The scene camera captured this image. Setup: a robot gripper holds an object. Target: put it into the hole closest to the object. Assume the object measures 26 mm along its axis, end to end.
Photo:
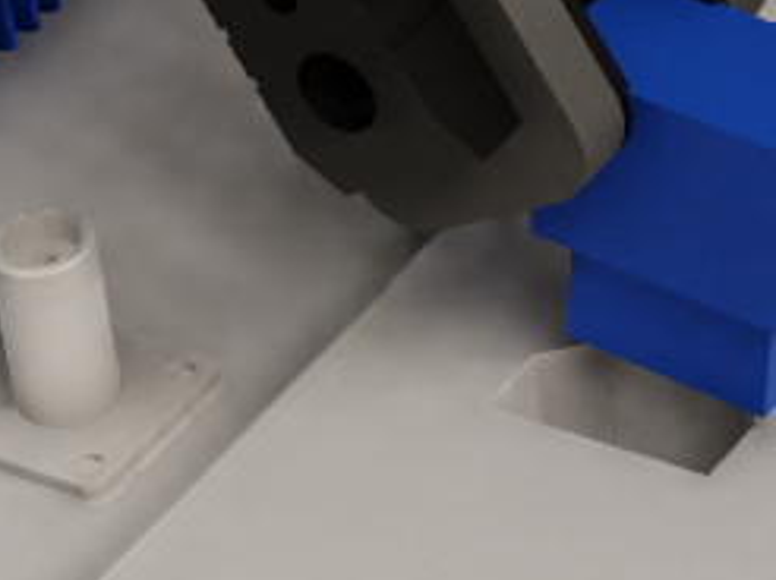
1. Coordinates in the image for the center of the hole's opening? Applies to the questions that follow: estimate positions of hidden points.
(631, 399)
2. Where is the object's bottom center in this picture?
(692, 345)
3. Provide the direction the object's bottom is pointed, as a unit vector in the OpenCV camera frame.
[0.06, 0.73, 0.68]
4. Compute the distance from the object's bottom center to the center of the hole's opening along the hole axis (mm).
2.9 mm
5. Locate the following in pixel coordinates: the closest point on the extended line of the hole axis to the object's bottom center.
(628, 368)
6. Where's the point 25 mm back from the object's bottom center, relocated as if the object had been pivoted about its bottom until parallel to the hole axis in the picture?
(666, 63)
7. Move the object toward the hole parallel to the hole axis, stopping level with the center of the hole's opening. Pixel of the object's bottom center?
(695, 376)
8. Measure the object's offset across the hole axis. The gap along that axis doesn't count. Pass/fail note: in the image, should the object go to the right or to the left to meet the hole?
To the left
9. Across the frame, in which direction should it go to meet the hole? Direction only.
left
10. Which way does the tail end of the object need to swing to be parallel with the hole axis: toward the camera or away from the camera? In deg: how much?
Away, 4°
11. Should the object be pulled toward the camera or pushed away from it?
pulled
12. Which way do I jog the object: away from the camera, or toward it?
toward
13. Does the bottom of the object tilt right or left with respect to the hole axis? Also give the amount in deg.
Left, 7°
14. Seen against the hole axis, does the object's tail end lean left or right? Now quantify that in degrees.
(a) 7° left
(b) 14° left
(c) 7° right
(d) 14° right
c
